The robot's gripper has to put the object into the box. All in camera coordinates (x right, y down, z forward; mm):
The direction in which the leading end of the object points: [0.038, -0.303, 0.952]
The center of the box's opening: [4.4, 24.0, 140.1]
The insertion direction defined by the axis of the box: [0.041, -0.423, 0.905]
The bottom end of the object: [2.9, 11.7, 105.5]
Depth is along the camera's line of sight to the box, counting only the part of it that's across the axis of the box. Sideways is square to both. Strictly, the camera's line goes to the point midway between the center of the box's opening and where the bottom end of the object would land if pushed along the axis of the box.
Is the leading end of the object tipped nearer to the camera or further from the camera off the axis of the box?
further

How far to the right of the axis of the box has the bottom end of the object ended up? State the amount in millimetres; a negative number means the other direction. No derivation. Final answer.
-1

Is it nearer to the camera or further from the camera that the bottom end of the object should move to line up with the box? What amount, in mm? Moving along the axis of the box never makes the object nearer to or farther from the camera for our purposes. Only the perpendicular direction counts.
26 mm further
